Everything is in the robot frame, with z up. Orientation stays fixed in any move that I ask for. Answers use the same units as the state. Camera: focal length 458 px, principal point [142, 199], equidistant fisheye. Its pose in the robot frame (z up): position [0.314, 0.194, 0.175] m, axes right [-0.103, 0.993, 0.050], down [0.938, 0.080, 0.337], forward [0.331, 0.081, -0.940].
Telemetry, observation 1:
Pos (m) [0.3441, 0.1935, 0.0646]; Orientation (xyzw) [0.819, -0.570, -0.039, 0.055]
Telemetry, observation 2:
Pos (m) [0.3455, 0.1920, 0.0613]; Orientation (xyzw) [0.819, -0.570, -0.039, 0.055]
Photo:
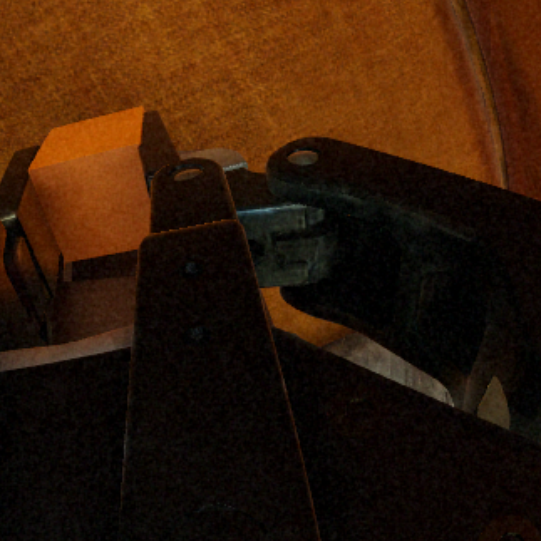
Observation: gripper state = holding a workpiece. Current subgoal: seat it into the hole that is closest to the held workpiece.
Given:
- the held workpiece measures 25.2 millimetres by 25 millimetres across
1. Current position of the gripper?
[0.3455, 0.1920, 0.0613]
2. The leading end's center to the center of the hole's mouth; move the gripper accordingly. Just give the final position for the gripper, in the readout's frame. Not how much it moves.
[0.3505, 0.1923, 0.0578]
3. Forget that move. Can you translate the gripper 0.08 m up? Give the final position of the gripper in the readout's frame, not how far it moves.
[0.3455, 0.1920, 0.1413]
